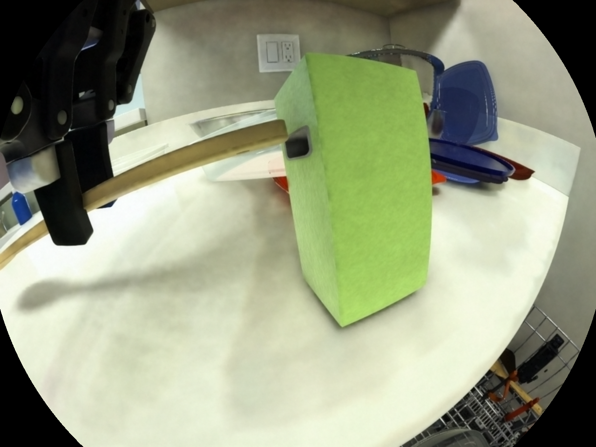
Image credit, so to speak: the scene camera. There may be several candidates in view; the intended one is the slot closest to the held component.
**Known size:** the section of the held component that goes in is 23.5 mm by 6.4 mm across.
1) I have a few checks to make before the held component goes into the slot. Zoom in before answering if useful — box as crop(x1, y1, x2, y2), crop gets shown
crop(0, 0, 370, 370)
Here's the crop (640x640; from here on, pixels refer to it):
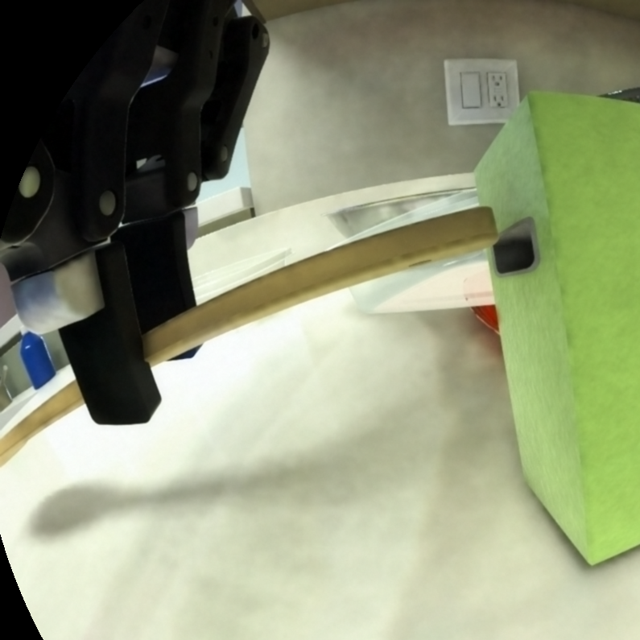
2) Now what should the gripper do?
Swing the held component's rear end 4° up in the image and 6° toward the camera, pivoting on its leading end. Shift the held component 5.1 mm down in the image and 3.7 mm away from the camera. Then slide it straight in.
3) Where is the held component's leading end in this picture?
[491, 228]
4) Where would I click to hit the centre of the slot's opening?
[510, 251]
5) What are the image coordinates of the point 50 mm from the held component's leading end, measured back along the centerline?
[253, 301]
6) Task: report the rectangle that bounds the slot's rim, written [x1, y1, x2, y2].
[492, 220, 536, 275]
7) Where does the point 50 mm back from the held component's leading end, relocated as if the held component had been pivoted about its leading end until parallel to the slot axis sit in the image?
[238, 285]
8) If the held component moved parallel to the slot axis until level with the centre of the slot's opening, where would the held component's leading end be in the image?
[513, 226]
